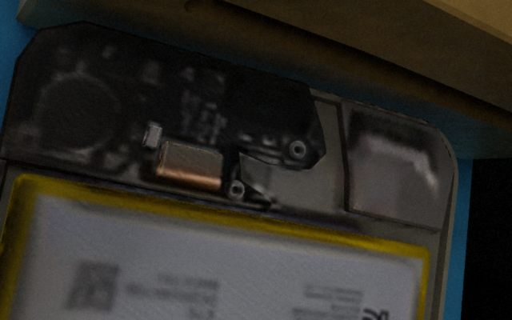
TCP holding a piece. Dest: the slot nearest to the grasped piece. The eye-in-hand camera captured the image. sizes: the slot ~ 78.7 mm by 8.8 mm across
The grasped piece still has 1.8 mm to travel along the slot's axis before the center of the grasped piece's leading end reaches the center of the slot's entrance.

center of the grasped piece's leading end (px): [276, 77]
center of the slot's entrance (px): [415, 85]
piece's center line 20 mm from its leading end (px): [255, 199]
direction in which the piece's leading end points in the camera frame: [0.17, -0.97, 0.14]
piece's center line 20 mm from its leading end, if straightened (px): [257, 200]
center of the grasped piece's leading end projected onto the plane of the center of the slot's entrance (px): [278, 67]

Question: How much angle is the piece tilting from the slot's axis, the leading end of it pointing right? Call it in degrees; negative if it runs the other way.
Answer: 0.8

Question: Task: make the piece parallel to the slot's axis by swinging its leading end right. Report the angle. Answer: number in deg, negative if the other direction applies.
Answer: -0.8

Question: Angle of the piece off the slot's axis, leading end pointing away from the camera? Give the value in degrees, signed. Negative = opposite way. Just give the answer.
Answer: 0.9

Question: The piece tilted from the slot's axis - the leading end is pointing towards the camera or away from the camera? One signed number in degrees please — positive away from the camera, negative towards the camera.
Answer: 0.9

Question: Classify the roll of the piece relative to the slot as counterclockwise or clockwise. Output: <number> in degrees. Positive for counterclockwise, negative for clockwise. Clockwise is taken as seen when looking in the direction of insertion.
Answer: 9.8

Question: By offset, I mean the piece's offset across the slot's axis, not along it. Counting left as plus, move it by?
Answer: -21.9 mm
